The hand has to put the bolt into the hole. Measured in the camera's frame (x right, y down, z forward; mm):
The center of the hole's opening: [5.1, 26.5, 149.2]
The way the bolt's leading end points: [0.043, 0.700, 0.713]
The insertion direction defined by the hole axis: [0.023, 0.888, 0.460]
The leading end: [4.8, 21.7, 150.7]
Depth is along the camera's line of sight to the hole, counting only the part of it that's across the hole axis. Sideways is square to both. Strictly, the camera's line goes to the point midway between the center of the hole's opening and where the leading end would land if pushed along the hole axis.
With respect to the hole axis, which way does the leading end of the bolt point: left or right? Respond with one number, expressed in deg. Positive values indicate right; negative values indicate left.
0.8
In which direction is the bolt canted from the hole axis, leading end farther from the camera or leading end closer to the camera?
farther
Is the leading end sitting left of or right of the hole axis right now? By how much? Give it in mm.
left, 0.3 mm
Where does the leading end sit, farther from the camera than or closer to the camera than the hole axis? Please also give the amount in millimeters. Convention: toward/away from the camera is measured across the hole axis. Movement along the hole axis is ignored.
farther, 3.5 mm
